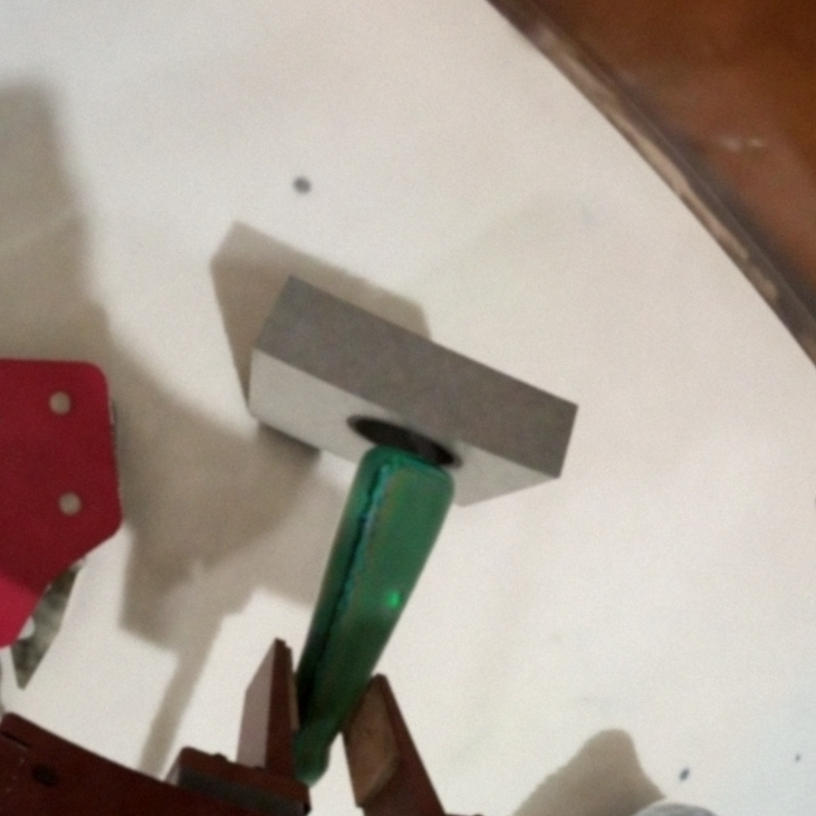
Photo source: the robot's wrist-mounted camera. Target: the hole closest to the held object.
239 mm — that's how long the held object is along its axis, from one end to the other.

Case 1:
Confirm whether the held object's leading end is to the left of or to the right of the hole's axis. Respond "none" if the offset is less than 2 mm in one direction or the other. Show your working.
Leading end at (413, 462), hole at (404, 443)
Gap along the axis ≈ 6.9 mm
Pushed straight in, it lands at (420, 442)
Its miss has a component of 14.9 px to the right
Scale that way ≈ 3.15 px/mm
Offset = 14.9 / 3.15 = 4.7 mm
Answer: right
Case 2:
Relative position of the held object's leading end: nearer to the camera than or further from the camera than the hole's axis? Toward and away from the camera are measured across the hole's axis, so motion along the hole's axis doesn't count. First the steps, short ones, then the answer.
Leading end at (413, 462), hole at (404, 443)
Gap along the axis ≈ 6.9 mm
Pushed straight in, it lands at (420, 442)
Its miss has a component of 6.6 px nearer to the camera
Scale that way ≈ 0.83 px/mm
Offset = 6.6 / 0.83 = 8.0 mm
Answer: nearer
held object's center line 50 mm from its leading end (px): (356, 613)
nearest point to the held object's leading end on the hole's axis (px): (397, 462)
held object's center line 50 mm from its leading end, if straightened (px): (355, 613)
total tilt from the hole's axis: 0°
